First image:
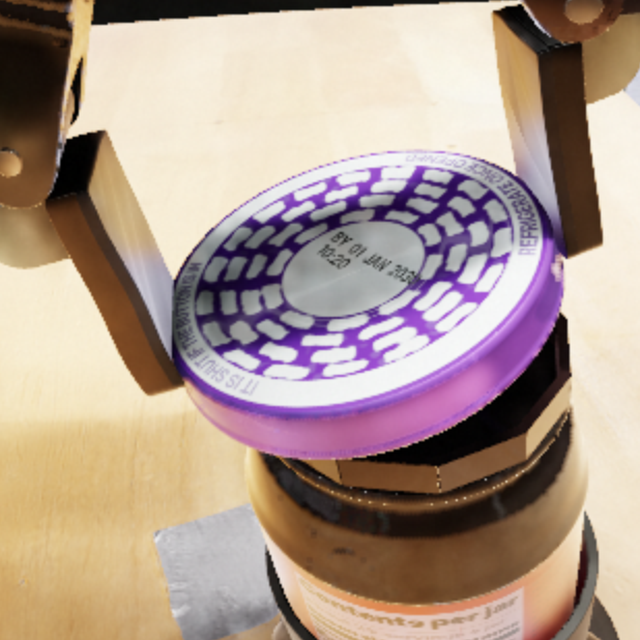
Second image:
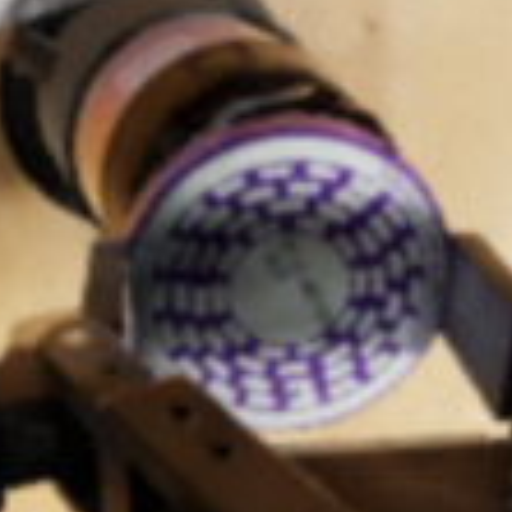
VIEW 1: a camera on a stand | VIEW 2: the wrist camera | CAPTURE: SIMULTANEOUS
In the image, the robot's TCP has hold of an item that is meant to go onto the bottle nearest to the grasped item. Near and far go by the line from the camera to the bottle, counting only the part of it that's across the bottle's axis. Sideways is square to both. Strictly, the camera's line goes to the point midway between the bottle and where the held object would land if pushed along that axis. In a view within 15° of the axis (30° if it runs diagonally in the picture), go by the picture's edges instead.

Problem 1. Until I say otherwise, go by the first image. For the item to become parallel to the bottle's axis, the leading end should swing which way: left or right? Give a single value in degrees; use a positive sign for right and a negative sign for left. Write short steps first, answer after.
Leading end at [364, 298]
10 mm back along its center line: [346, 251]
If it were straight, that would be at [359, 249]
The difference has a component of 13.2 px left
At about 6.2 px/mm, that's 13.2 / 6.2 = 2.1 mm
Its tail end leans asin(2.1 / 10) = 12° that way, so its leading end points right
Answer: -12

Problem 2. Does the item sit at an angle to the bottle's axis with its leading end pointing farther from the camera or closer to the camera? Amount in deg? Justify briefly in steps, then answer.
If it were straight, the item would be seen about 52° from end-on
It's seen about 52° from end-on
Its tail end leans 52 - 52 = 0°
Answer: 0 deg

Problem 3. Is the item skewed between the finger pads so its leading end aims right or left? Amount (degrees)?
0 deg

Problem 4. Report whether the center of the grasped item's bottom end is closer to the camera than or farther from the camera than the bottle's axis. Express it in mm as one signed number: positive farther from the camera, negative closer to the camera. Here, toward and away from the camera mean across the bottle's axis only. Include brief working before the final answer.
The first image: leading end at [364, 298], bottle at [407, 338]
The second image: leading end at [284, 274], bottle at [294, 231]
Let g be the gap along the axis, d the offset away from the first image's camera, and s the offset to the right in the first image
s ≈ -6.8 mm
In the first image it looks 6.8 mm out along the axis: 0.75 g + 0.66 d + 0.02 s = 6.8
In the second image it looks 4.8 mm out along the axis: 0.53 g - 0.52 d + 0.67 s = 4.8
Solving: g = 13.2 mm, d = -4.5 mm
Answer: -4.5
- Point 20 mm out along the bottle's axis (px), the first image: [401, 247]
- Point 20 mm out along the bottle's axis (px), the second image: [332, 269]
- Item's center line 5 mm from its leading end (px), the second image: [288, 285]
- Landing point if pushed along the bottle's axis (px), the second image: [261, 249]
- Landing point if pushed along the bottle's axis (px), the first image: [371, 357]
